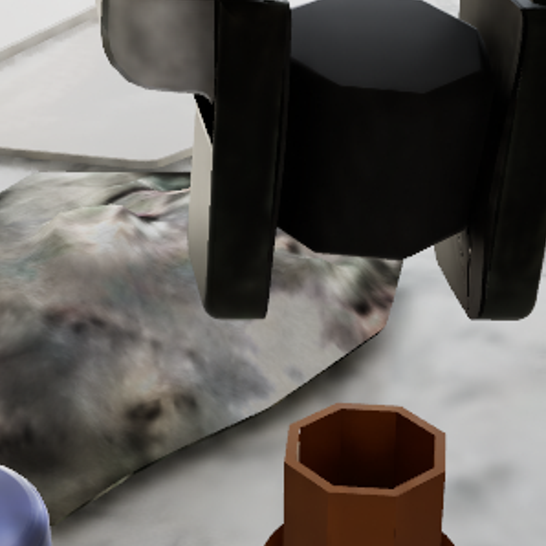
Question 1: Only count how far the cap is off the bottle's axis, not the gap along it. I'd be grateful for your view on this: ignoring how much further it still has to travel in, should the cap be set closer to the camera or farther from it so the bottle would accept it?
farther
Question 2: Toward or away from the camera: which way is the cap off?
Toward the camera
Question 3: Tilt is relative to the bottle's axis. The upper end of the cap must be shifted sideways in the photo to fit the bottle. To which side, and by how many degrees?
Left, 5.3°
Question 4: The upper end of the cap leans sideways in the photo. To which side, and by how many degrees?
Right, 5.3°
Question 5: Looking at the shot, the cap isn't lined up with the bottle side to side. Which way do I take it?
Right
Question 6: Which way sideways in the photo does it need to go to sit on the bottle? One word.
right
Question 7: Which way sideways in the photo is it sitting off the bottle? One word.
left
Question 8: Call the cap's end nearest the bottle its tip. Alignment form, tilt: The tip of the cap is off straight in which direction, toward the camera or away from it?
The tip is off straight by 6.2° away from the camera.
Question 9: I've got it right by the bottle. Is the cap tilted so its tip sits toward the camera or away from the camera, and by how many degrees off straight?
Tip away from the camera, 6.2°
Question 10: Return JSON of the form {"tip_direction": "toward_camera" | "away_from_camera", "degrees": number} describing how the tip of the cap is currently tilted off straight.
{"tip_direction": "away_from_camera", "degrees": 6.2}
